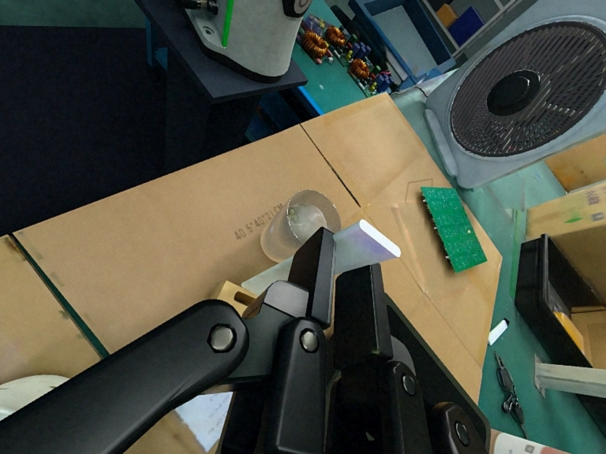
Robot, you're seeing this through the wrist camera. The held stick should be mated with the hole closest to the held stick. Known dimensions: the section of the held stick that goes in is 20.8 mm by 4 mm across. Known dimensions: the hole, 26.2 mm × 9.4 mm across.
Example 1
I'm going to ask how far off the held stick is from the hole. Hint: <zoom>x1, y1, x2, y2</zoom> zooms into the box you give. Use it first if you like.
<zoom>190, 240, 290, 340</zoom>
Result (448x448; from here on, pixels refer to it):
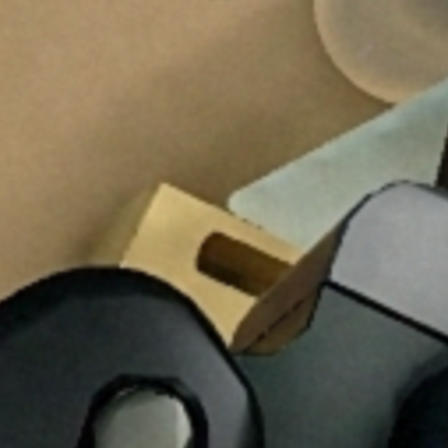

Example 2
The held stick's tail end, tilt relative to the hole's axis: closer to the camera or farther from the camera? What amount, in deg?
1° closer

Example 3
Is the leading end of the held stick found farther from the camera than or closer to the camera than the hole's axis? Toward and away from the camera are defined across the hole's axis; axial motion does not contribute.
closer

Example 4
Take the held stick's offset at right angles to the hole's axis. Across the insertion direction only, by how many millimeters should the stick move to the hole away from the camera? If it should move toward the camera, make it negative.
+3.0 mm

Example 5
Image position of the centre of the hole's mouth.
(254, 272)

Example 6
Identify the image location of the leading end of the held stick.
(273, 223)

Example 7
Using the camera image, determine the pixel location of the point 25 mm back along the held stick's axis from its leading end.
(316, 208)

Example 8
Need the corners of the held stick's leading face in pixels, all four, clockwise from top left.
(233, 189), (322, 237), (313, 256), (223, 208)

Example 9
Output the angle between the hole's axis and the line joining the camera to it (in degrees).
17

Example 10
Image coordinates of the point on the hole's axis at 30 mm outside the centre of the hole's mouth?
(301, 260)

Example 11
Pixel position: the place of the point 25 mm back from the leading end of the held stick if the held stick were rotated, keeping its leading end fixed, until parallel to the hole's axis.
(319, 207)

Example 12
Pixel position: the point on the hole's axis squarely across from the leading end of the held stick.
(298, 260)

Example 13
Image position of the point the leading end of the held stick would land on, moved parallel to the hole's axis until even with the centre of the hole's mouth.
(232, 238)
